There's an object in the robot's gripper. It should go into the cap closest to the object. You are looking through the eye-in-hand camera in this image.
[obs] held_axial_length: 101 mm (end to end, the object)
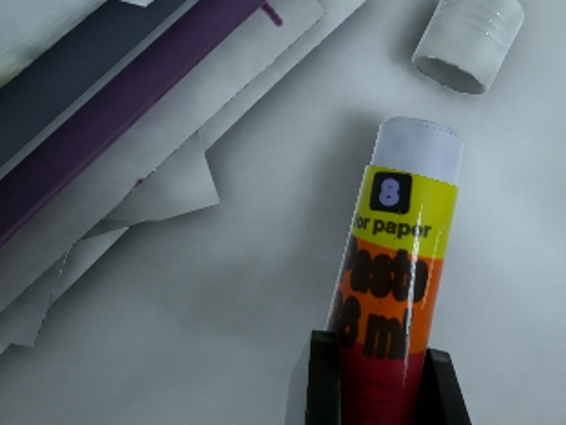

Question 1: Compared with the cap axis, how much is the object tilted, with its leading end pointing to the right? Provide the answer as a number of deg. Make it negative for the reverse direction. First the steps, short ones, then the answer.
Leading end at [422, 128]
50 mm back along its center line: [386, 290]
If it were straight, that would be at [350, 270]
The difference has a component of 39.4 px to the right
At about 3.36 px/mm, that's 39.4 / 3.36 = 11.7 mm
Its back end leans asin(11.7 / 50) = 14° that way, so its leading end points to the left
Answer: -14
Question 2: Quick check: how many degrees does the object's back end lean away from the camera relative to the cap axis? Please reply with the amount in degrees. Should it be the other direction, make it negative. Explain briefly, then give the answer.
If it were straight, the object would be seen about 83° from end-on
It's seen about 78° from end-on
Its back end leans 83 - 78 = 5° nearer to the camera, so its leading end points further from the camera
Answer: -5
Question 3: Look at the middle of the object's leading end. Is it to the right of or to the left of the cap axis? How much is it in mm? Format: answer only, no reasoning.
right, 0.2 mm
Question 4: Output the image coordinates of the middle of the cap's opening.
[448, 76]
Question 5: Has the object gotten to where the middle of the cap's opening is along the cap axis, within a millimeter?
no
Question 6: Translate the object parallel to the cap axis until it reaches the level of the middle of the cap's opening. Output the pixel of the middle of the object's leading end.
[453, 67]
